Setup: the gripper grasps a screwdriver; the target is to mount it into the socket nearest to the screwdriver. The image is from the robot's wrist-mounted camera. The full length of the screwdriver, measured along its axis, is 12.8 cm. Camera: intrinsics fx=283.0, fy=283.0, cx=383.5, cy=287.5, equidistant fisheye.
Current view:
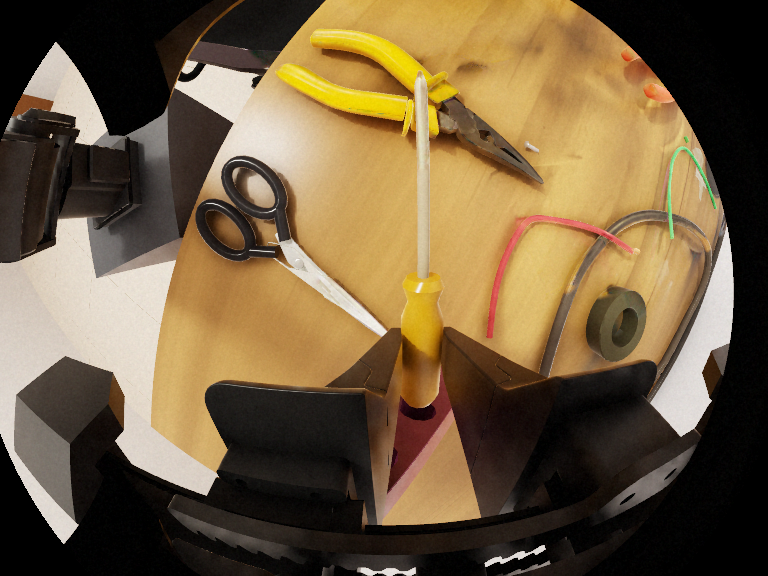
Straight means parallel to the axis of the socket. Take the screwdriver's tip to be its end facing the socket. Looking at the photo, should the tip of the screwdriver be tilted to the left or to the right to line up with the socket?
To the left.
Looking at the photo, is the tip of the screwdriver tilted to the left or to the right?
To the right.
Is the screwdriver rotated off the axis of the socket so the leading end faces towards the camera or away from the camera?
away
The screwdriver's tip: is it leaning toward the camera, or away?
away
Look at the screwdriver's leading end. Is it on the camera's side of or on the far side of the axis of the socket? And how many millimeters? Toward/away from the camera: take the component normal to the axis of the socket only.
camera's side, 8.4 mm
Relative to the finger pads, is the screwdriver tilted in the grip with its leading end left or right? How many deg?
right, 0.3°
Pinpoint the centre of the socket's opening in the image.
(417, 408)
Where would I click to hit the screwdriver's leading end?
(418, 400)
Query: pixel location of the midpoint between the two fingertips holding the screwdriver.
(416, 339)
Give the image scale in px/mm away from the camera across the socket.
1.1
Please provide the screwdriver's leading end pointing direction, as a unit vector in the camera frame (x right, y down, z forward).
[0.03, 0.93, 0.37]
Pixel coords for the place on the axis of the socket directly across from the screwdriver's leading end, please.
(422, 391)
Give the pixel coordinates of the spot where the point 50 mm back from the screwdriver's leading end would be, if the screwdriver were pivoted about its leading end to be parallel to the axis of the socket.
(445, 292)
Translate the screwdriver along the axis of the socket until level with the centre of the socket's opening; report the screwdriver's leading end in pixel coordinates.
(413, 417)
